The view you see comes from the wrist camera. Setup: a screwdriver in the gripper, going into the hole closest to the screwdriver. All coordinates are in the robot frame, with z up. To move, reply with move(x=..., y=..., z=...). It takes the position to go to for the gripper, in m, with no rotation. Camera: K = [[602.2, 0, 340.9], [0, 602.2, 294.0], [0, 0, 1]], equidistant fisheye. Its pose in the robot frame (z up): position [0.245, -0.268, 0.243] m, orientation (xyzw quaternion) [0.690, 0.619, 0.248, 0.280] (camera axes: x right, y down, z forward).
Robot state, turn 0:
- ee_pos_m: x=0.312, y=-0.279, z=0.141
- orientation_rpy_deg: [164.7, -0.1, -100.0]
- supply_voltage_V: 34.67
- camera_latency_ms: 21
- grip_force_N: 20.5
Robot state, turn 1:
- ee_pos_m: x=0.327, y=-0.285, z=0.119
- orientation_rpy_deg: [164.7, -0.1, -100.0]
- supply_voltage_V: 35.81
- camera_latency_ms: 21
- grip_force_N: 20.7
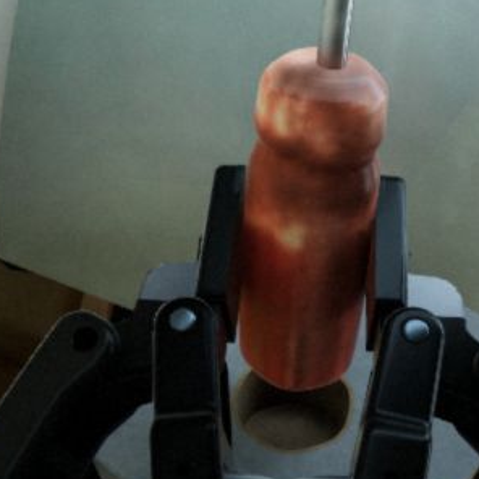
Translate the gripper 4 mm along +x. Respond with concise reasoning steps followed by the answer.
Now at x=0.327, y=-0.285, z=0.119
Move by x=0.004, y=0.000, z=0.000
x: 0.327 + 0.004 = 0.331
y: -0.285 + 0.000 = -0.285
z: 0.119 + 0.000 = 0.119
So: move(x=0.331, y=-0.285, z=0.119)

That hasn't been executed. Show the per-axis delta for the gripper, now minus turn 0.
x=0.015, y=-0.006, z=-0.022
